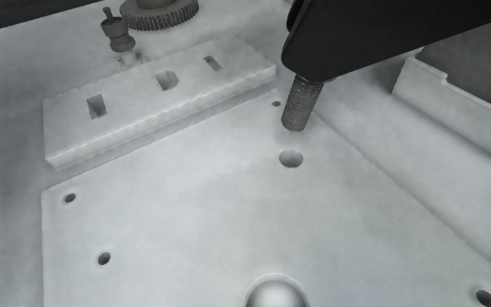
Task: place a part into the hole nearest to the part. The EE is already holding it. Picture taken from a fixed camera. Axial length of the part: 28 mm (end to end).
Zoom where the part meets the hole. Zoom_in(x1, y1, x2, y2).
zoom_in(220, 40, 370, 190)
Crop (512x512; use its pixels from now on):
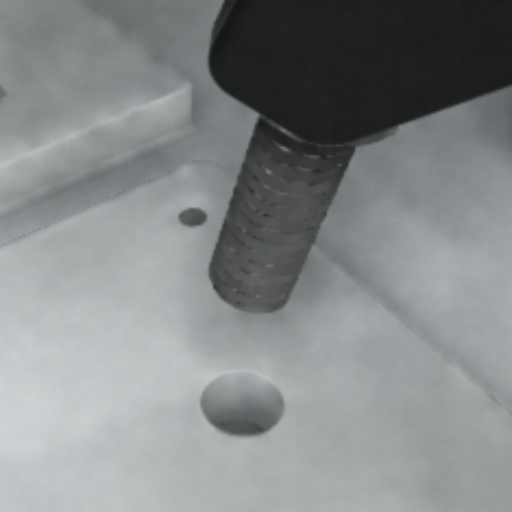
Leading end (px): (248, 282)
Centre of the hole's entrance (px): (242, 401)
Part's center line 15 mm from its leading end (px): (298, 153)
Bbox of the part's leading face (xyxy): [206, 252, 290, 314]
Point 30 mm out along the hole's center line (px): (259, 178)
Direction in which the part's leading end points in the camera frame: [-0.12, 0.60, 0.79]
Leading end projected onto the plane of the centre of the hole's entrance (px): (239, 396)

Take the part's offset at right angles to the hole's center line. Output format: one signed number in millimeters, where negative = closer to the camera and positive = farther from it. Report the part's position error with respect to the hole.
0.7

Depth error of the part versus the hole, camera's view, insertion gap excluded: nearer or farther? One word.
farther

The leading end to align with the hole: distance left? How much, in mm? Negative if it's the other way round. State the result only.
-0.3

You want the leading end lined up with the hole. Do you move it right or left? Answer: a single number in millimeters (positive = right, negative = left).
0.3
